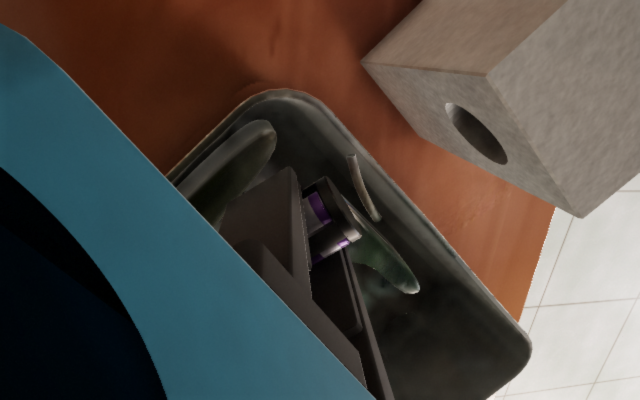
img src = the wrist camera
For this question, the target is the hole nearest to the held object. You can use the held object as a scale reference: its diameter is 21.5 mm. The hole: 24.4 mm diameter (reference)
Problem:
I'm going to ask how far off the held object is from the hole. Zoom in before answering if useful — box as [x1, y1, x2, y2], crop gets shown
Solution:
[220, 0, 570, 350]
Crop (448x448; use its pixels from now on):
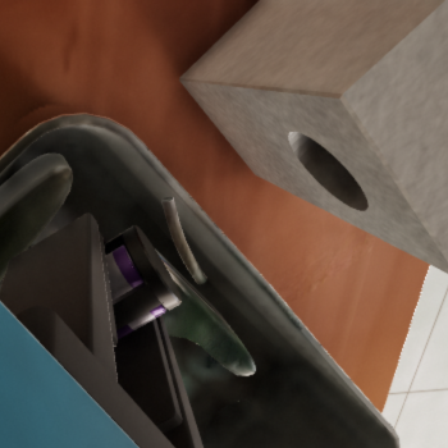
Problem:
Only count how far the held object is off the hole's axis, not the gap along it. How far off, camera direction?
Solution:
3 mm too close to the camera.
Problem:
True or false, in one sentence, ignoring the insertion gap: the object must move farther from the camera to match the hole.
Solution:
True, it must move farther from the camera.
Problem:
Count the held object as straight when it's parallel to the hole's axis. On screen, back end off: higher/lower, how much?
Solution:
Higher, 11°
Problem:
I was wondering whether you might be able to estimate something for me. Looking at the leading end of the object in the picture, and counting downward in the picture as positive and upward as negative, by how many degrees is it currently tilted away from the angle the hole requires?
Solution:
+11°
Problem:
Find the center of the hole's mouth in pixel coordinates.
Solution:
(326, 171)
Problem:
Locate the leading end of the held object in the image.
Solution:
(159, 263)
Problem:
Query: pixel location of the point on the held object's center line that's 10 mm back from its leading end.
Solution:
(123, 284)
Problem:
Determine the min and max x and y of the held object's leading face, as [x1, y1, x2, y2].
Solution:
[135, 224, 182, 302]
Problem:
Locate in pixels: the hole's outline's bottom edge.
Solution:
(364, 210)
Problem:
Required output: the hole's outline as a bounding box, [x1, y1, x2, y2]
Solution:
[288, 131, 368, 210]
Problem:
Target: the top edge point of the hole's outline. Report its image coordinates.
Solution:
(289, 133)
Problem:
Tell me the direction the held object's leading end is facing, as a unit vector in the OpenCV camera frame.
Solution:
[0.85, -0.51, -0.15]
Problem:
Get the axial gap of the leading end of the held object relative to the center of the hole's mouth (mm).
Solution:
42 mm
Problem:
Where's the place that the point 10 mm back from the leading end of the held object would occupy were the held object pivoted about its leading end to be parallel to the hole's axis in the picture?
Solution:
(128, 291)
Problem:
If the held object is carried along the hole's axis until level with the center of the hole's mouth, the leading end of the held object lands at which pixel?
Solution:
(297, 137)
